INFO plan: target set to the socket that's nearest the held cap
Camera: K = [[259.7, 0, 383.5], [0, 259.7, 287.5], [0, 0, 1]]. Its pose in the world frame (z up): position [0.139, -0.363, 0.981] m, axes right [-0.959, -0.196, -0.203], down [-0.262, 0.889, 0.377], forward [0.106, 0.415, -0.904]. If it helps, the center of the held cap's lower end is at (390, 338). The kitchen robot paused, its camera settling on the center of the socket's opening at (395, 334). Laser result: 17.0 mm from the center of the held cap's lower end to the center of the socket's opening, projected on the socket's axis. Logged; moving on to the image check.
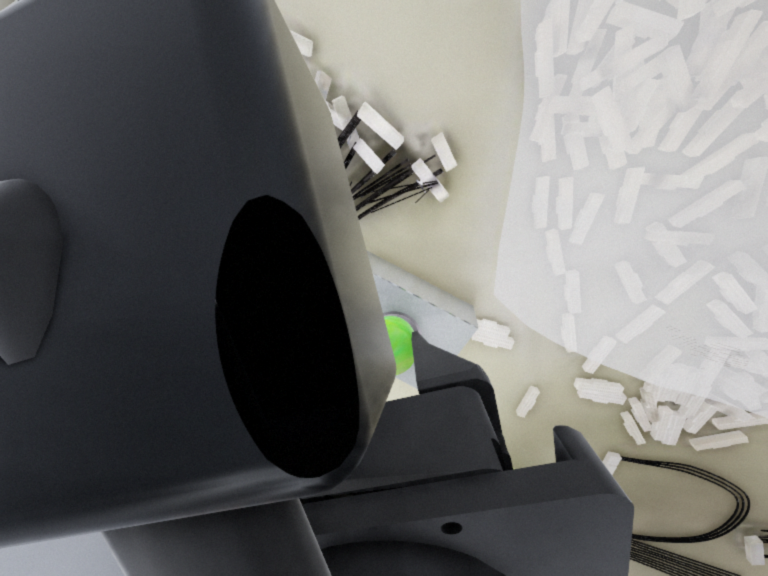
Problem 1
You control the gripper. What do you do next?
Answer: Tilt the held cap's back end 5.1 degrees left and 10.0 degrees away from the camera, pivoting on its leading end. Move the held cap 2.3 mm right and 7.4 mm away from the camera. Then guide it straight in.
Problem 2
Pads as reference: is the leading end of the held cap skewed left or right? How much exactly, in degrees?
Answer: Can't tell exactly from this view: probably between 22.0 degrees left and 9.0 degrees right. A closer look or another angle would help.
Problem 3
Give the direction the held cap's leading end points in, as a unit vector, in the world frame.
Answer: [0.10, 0.17, -0.98]
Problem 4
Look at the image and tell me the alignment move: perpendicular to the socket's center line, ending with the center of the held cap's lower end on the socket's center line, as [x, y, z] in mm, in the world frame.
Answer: [-2.0, 7.5, 0.0]
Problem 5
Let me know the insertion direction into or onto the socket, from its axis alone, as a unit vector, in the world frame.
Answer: [0.00, 0.00, -1.00]
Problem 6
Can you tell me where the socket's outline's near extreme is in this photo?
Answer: (401, 315)
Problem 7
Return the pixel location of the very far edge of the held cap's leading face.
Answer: (384, 359)
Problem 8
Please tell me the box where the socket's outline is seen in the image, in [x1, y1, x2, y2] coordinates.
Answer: [373, 313, 418, 353]
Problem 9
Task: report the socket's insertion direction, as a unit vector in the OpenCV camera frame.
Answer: [0.20, -0.38, 0.90]
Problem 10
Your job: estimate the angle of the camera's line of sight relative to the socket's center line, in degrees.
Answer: 33.7 degrees
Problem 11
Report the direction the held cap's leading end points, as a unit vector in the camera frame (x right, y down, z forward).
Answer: [0.07, -0.24, 0.97]
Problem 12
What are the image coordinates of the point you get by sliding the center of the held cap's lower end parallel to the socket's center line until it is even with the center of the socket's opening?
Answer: (395, 324)
